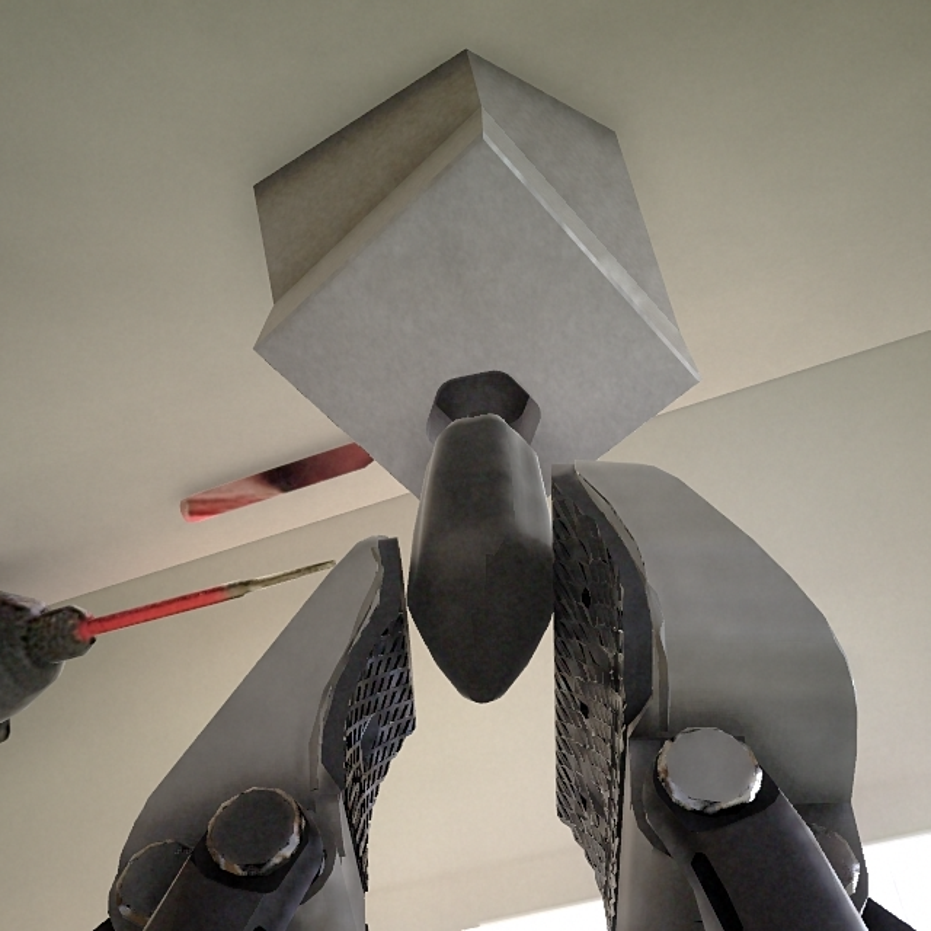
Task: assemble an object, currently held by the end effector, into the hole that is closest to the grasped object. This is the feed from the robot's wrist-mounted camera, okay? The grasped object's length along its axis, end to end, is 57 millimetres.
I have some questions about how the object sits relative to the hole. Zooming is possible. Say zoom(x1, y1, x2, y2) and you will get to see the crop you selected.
zoom(270, 270, 750, 750)
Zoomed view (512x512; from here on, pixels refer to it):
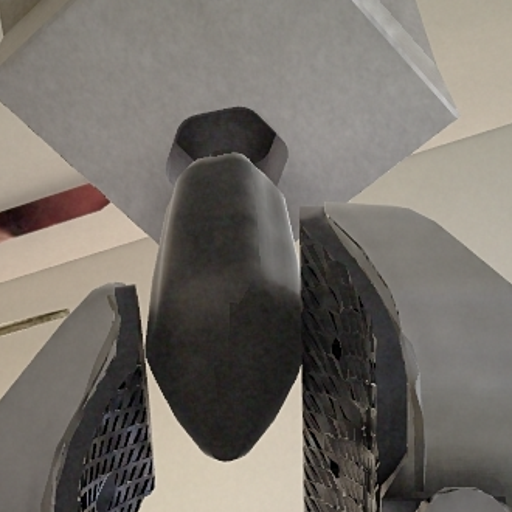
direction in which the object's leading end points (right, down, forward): [0.01, -0.57, 0.83]
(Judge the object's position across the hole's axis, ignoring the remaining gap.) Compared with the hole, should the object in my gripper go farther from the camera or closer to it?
It should go farther from the camera.
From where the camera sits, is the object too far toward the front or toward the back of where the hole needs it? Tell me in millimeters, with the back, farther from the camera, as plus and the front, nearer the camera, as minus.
-3.0 mm
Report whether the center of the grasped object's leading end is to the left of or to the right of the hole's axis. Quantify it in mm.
left, 0.3 mm
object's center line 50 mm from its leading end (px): (226, 404)
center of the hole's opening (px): (226, 162)
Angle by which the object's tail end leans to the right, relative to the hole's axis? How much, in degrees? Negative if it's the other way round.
0
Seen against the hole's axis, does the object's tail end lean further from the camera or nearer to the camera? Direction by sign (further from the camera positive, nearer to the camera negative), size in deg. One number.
+5
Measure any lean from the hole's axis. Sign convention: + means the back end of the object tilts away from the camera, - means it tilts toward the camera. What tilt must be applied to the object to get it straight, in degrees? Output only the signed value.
-5
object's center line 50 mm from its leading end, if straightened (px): (228, 373)
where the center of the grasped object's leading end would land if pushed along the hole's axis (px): (224, 144)
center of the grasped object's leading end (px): (224, 164)
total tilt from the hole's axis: 5°
